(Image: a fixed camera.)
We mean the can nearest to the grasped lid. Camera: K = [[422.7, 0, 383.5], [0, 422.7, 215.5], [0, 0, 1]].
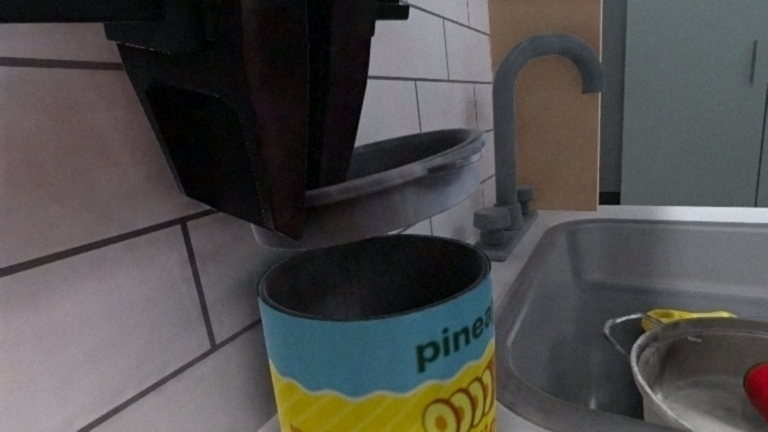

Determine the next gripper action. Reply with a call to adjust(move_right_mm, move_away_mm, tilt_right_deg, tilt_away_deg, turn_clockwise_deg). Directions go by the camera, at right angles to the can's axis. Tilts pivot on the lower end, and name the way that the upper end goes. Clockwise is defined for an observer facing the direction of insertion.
adjust(-0.1, 3.2, 8, 2, 0)
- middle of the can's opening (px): (373, 266)
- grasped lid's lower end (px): (367, 203)
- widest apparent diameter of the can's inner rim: 219 px
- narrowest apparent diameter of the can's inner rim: 78 px
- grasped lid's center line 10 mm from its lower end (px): (357, 167)
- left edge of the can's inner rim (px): (265, 278)
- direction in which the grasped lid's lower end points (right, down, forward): [0.24, 0.93, 0.27]
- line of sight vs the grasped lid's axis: 77°
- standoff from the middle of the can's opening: 18.8 mm
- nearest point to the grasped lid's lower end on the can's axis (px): (366, 201)
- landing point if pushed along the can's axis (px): (374, 270)
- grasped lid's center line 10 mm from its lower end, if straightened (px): (363, 166)
